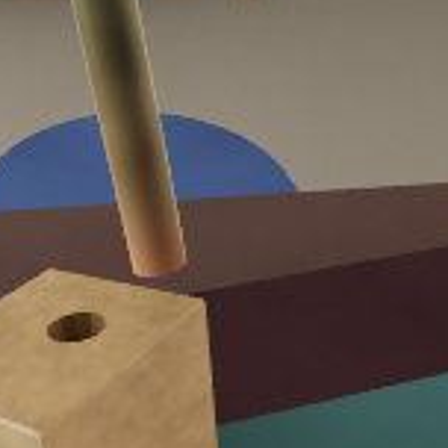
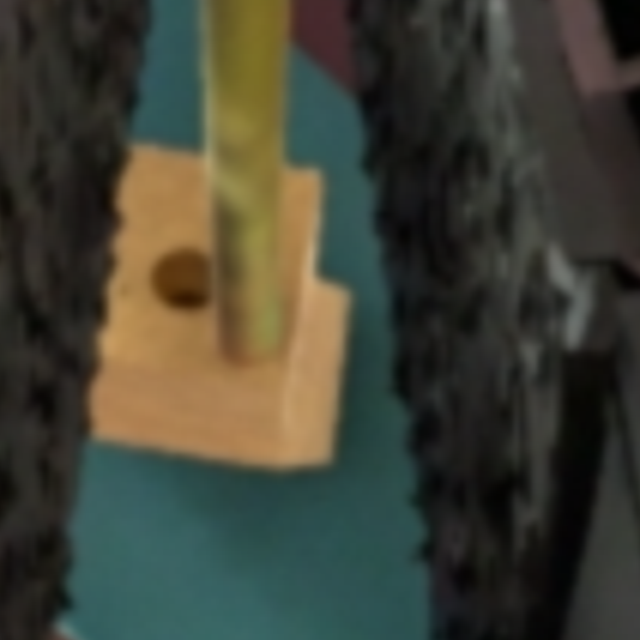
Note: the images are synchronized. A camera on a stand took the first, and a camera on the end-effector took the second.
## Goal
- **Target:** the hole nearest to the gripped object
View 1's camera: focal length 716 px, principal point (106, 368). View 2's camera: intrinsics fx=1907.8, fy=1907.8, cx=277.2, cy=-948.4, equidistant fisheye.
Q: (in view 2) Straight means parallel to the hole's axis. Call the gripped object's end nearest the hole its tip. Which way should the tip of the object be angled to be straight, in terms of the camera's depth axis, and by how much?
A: Away from the camera, 5.2°

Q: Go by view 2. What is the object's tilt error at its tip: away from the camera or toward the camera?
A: The tip is off by 5.2° toward the camera.

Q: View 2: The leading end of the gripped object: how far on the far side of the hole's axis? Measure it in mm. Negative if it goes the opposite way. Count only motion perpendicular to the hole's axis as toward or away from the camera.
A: -8.7

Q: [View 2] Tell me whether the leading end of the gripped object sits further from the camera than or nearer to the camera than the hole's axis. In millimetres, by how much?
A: Nearer, 8.7 mm

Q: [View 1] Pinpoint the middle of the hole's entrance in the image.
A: (76, 326)

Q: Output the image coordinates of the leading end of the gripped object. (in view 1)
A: (160, 265)

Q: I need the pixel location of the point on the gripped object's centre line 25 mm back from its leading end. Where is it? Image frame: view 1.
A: (109, 21)

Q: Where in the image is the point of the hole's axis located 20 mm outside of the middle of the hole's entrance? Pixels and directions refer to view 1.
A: (42, 152)

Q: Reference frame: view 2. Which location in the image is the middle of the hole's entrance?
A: (185, 279)

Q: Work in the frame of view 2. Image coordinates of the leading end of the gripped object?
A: (246, 341)

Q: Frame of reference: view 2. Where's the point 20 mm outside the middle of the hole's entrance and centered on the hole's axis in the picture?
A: (181, 208)

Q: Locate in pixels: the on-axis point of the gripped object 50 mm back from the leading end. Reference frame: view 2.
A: (248, 87)

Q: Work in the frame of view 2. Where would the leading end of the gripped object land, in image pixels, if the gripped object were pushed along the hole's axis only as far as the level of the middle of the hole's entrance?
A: (246, 357)

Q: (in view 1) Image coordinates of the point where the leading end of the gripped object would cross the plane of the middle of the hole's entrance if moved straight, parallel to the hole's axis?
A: (165, 310)
